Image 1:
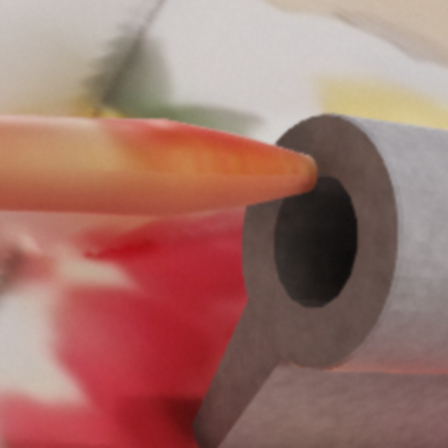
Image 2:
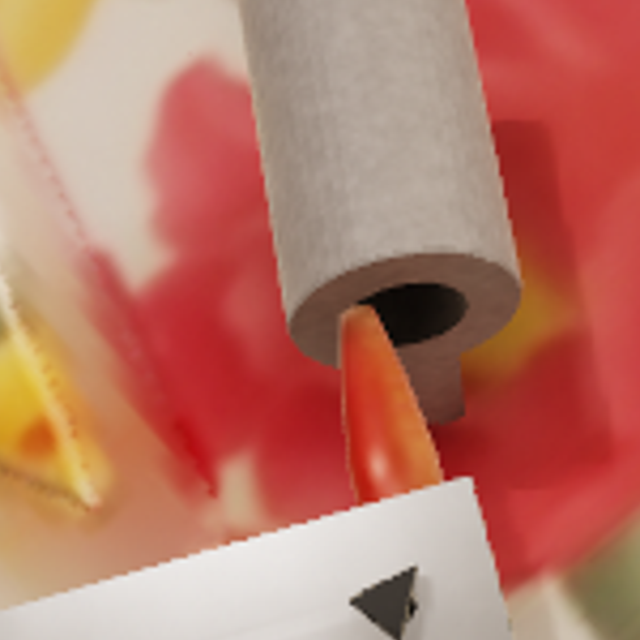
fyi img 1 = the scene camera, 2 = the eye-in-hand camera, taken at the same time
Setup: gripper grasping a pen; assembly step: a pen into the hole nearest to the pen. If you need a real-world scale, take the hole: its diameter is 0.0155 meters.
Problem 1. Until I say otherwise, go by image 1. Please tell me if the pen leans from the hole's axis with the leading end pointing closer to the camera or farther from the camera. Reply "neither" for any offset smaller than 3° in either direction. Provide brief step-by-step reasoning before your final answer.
If it were straight, the pen would be seen about 53° from end-on
It's seen about 51° from end-on
Its rear end leans 53 - 51 = 2° closer to the camera, so its leading end points farther from the camera
Answer: neither
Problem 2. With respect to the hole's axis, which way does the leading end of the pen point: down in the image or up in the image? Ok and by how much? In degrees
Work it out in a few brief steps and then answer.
Leading end at [305, 173]
30 mm back along its center line: [80, 165]
If it were straight, that would be at [77, 146]
The difference has a component of 18.9 px down in the image
At about 9.51 px/mm, that's 18.9 / 9.51 = 2.0 mm
Its rear end leans asin(2.0 / 30) = 4° that way, so its leading end points up in the image
Answer: up, 4°
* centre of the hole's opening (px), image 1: [313, 239]
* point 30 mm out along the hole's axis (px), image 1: [85, 219]
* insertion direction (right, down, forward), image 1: [0.86, 0.12, 0.50]
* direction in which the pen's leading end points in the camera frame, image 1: [0.85, 0.06, 0.53]
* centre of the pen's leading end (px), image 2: [357, 315]
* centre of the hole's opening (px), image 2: [405, 315]
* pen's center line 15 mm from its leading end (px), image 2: [384, 426]
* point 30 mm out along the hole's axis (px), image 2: [445, 540]
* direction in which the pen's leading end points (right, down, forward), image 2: [-0.22, -0.94, 0.27]
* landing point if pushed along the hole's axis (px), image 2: [355, 305]
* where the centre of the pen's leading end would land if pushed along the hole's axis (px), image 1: [314, 174]
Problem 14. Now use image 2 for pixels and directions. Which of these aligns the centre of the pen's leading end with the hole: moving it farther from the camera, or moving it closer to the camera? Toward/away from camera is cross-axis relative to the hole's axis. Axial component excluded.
farther
